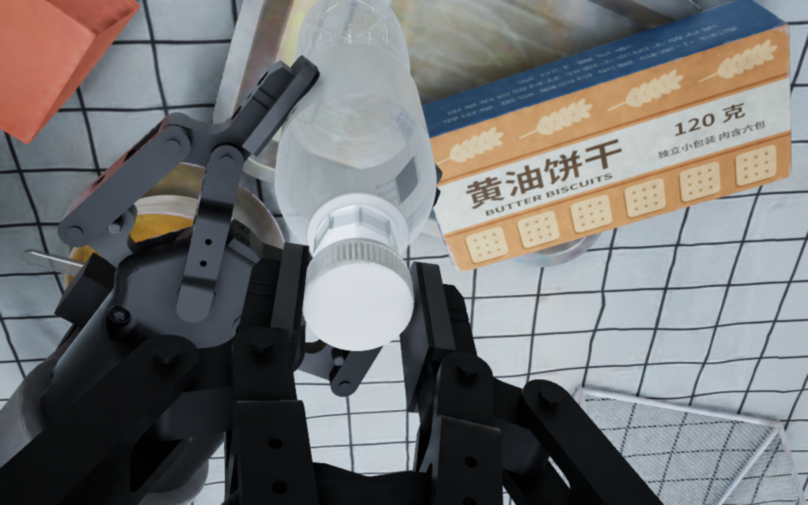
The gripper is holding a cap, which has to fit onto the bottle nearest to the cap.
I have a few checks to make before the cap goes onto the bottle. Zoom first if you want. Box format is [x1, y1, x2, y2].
[240, 150, 430, 340]
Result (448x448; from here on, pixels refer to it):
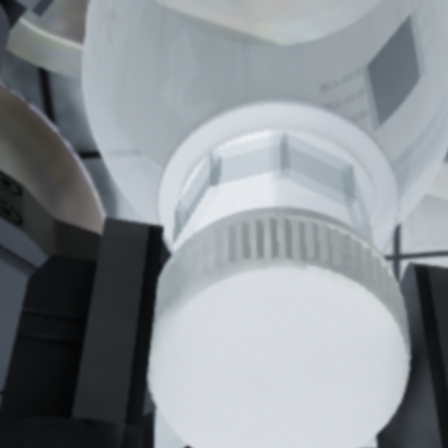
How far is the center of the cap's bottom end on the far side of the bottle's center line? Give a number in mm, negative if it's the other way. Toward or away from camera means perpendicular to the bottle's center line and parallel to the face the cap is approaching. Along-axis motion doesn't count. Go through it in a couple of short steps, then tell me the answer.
Leading end at [276, 314], bottle at [274, 255]
Gap along the axis ≈ 9.9 mm
Pushed straight on, it lands at [275, 265]
Its miss has a component of 10.3 px away from the camera
Scale that way ≈ 6.79 px/mm
Offset = 10.3 / 6.79 = 1.5 mm
Answer: +1.5
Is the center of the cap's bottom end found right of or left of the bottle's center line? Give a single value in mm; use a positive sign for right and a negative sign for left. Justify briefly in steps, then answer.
Leading end at [276, 314], bottle at [274, 255]
Gap along the axis ≈ 9.9 mm
Pushed straight on, it lands at [275, 265]
Its miss has a component of 1.2 px right
Scale that way ≈ 8.27 px/mm
Offset = 1.2 / 8.27 = 0.1 mm
Answer: +0.1
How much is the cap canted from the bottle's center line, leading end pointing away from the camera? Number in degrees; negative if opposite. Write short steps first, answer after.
If it were straight, the cap would be seen about 36° from end-on
It's seen about 33° from end-on
Its back end leans 36 - 33 = 3° toward the camera, so its leading end points away from the camera
Answer: +3
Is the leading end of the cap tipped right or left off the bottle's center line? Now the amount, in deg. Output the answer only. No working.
Left, 1°
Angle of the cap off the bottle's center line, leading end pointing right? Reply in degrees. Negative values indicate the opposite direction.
-1
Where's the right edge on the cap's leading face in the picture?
[402, 309]
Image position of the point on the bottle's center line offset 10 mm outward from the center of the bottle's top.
[275, 304]
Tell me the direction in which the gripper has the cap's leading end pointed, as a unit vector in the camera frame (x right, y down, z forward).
[-0.09, -0.51, 0.86]
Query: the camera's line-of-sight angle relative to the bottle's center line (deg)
34°
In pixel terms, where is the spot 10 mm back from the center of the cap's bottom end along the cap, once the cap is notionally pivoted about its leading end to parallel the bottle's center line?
[278, 367]
